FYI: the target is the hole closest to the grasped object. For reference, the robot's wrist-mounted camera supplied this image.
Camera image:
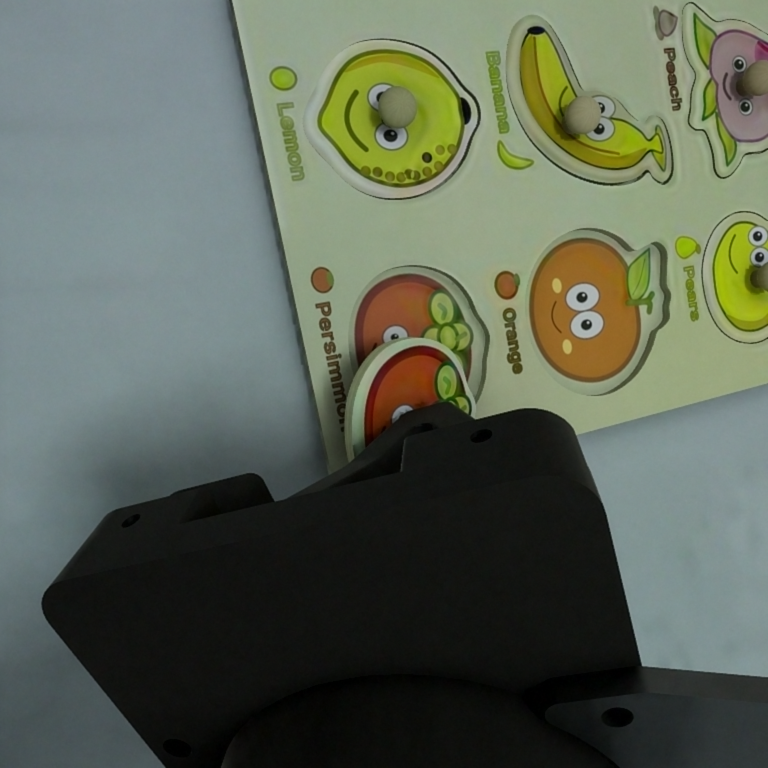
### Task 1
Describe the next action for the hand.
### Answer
Tilt the grasped object's tail end 3° toward the top of the picture and 21° nearer to the camera, pivoting on its leading end. Move the grasped object 23.6 mm toward the top of the picture and 4.4 mm further from the camera. Then guide it straight in.

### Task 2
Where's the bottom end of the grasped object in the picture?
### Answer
(410, 424)

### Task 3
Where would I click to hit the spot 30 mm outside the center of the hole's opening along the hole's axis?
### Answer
(454, 347)

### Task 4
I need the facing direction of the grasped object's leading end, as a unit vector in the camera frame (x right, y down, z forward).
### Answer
[-0.59, -0.13, 0.79]

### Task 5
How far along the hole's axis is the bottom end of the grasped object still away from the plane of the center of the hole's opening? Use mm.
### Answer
13.5 mm

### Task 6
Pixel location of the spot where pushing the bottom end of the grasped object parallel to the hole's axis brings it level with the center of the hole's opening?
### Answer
(397, 419)

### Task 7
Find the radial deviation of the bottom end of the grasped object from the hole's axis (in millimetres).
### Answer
24.0

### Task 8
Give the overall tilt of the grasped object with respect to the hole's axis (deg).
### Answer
22
